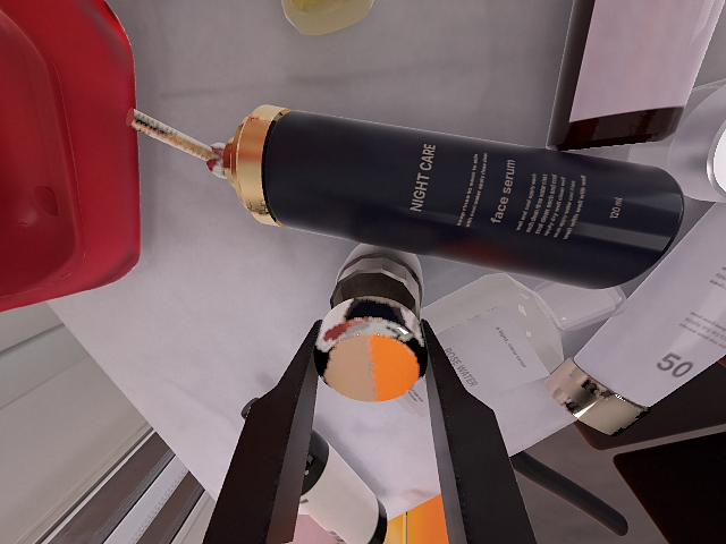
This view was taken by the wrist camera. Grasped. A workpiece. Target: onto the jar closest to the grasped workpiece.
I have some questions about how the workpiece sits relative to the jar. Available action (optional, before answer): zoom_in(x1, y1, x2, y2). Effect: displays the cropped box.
zoom_in(260, 200, 470, 410)
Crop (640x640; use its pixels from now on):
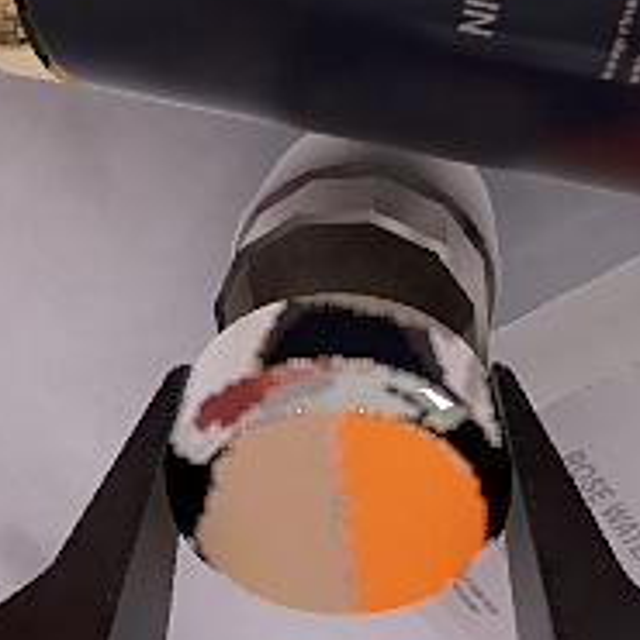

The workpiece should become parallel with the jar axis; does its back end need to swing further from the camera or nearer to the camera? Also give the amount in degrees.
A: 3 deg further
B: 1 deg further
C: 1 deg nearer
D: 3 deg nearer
D

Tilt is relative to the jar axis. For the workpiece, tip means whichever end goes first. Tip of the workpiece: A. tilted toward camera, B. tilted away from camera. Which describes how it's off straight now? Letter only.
A

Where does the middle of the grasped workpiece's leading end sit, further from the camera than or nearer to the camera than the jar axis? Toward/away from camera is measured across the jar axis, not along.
further

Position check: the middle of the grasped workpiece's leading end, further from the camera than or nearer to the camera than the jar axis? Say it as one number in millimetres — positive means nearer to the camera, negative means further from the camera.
-9.9

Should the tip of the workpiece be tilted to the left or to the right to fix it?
The tip should be tilted to the right.

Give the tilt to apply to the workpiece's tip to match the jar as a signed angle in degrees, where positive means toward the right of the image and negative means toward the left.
+8°

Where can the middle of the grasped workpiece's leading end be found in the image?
(338,423)

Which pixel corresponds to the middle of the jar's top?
(348,337)

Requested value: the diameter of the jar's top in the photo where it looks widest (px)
279 px

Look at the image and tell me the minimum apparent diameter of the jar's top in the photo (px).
232 px

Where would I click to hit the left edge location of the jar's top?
(214,305)

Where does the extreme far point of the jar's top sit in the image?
(325,442)

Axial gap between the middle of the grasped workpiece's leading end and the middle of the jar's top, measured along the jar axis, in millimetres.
5.1 mm

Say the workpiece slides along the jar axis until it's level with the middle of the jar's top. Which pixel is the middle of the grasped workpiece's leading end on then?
(343,399)
